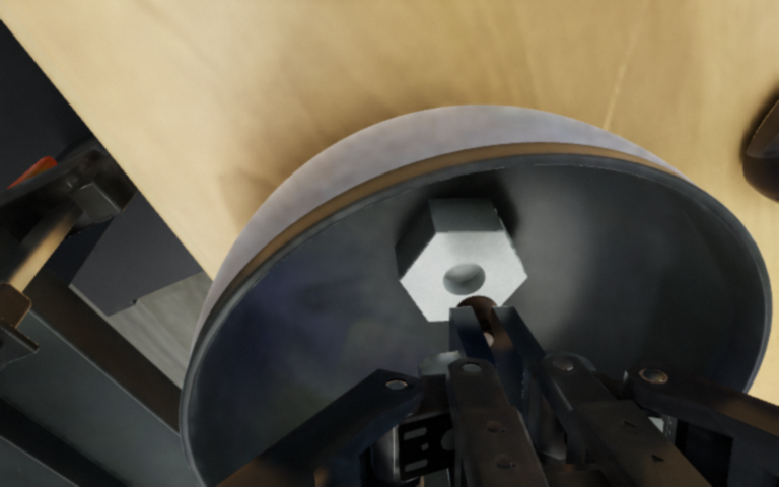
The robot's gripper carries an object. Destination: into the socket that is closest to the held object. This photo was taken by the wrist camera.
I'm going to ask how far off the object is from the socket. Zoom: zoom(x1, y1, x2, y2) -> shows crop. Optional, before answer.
zoom(390, 230, 540, 380)
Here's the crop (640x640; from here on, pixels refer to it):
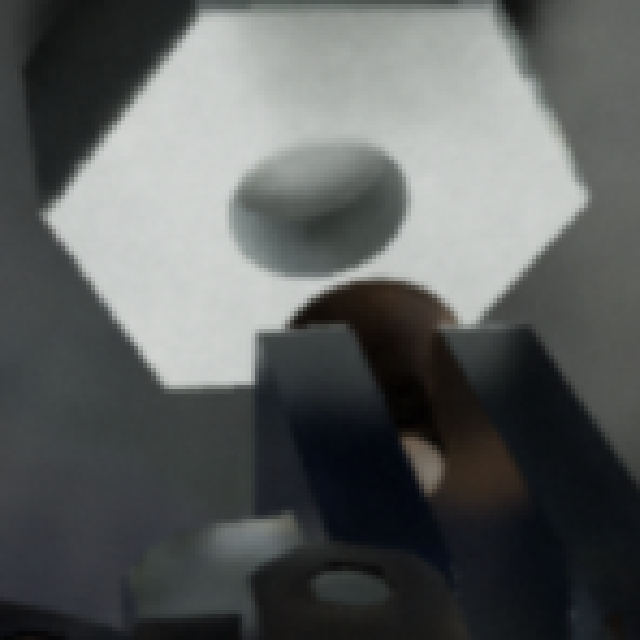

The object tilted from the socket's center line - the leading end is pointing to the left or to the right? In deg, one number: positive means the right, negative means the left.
+1

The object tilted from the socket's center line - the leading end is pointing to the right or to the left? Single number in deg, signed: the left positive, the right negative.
-1

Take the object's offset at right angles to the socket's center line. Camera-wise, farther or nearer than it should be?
Nearer
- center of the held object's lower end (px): (368, 354)
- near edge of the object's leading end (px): (347, 279)
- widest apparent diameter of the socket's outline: 183 px
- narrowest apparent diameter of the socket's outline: 138 px
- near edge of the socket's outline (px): (298, 141)
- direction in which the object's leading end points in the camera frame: [-0.02, -0.50, 0.87]
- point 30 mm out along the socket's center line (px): (389, 455)
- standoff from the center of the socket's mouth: 22.5 mm
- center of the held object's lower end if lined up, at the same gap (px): (370, 387)
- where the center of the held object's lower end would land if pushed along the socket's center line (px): (316, 177)
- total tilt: 6 degrees
